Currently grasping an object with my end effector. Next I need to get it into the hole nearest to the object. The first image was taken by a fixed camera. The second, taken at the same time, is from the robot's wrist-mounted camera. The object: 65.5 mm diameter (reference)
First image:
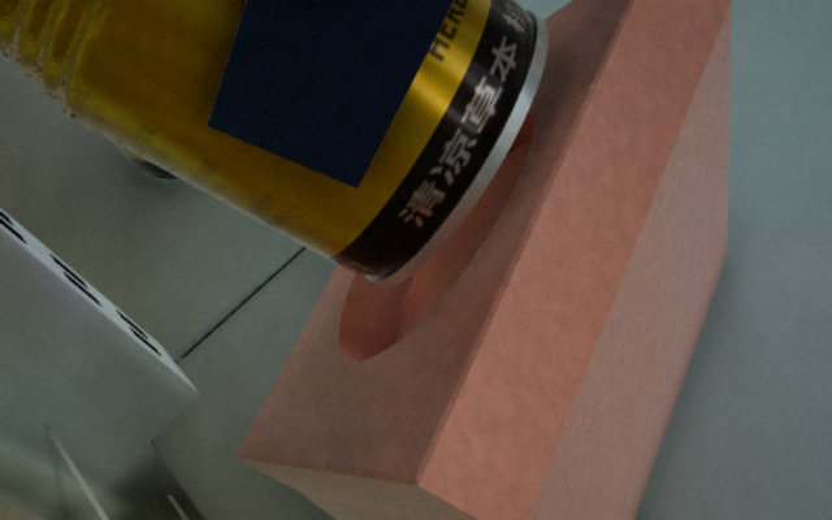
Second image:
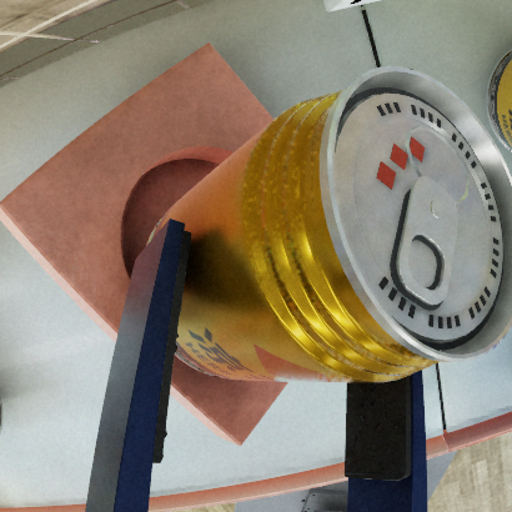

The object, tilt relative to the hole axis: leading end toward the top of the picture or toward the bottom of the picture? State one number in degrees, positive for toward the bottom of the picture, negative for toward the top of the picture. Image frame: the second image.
4
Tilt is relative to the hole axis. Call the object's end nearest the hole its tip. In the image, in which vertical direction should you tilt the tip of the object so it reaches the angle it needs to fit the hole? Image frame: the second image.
Up
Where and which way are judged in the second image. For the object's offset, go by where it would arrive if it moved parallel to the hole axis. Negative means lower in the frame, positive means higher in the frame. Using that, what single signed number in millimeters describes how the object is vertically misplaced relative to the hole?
-15.4 mm
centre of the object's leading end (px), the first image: [453, 152]
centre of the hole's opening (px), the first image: [429, 222]
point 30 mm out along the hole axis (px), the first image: [315, 144]
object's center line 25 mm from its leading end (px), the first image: [353, 90]
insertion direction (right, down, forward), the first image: [0.79, 0.53, 0.31]
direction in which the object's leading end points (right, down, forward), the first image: [0.84, 0.47, 0.28]
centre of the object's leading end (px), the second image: [233, 282]
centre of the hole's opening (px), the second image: [216, 240]
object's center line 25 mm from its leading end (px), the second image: [271, 268]
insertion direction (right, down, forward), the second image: [-0.54, 0.13, 0.83]
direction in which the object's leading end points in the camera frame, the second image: [-0.53, 0.21, 0.82]
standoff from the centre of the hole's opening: 5.0 mm
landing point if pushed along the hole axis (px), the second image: [226, 283]
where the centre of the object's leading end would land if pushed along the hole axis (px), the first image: [471, 165]
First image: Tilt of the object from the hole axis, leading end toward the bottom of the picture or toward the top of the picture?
up
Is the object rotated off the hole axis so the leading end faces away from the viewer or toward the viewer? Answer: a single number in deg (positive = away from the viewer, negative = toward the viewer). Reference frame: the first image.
-1
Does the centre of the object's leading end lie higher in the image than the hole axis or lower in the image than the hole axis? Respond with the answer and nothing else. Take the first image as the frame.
higher
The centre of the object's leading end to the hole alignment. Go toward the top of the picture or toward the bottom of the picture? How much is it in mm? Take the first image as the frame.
down, 15.4 mm
